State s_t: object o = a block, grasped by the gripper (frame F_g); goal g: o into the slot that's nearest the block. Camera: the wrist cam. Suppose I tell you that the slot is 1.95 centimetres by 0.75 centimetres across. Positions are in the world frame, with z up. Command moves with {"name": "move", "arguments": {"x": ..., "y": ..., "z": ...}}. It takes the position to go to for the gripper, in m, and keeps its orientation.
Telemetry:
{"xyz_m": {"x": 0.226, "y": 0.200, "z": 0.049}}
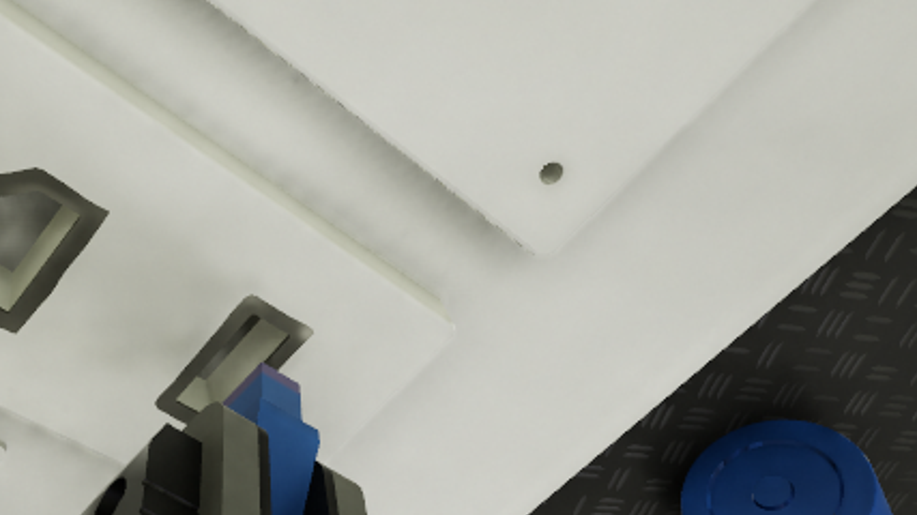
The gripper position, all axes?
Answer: {"x": 0.226, "y": 0.200, "z": 0.049}
